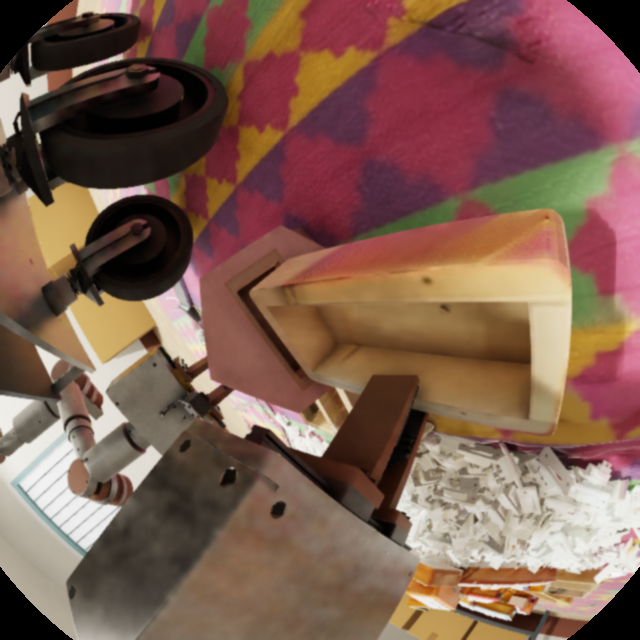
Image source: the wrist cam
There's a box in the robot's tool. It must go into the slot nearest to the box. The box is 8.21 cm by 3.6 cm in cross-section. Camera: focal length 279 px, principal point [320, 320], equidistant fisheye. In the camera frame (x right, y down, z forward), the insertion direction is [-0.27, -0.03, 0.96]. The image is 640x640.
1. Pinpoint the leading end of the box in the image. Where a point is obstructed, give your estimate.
[297, 322]
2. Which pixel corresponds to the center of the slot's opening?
[289, 320]
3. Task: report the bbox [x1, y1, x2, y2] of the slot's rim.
[234, 260, 339, 379]
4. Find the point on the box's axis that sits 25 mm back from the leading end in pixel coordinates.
[320, 324]
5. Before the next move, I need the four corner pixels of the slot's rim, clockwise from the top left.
[234, 290], [278, 260], [339, 349], [300, 379]
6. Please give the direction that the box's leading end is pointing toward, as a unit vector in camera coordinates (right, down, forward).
[-0.63, -0.03, 0.77]
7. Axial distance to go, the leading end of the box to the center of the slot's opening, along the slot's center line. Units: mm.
Can't tell exactly when looking along the axis: roughly 6 to 29 mm. A side view would settle it.
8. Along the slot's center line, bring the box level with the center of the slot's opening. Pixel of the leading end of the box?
[292, 322]
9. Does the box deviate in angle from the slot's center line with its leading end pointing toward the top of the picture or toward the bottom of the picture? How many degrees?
Up, 0.3 degrees
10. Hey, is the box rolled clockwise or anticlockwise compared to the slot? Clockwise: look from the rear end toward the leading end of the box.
Anticlockwise
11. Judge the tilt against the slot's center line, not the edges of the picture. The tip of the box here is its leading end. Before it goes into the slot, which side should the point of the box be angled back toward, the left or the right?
It should be angled back toward the right.
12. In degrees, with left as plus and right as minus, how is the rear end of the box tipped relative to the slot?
-23.5°
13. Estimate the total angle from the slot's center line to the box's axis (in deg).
23.5 degrees
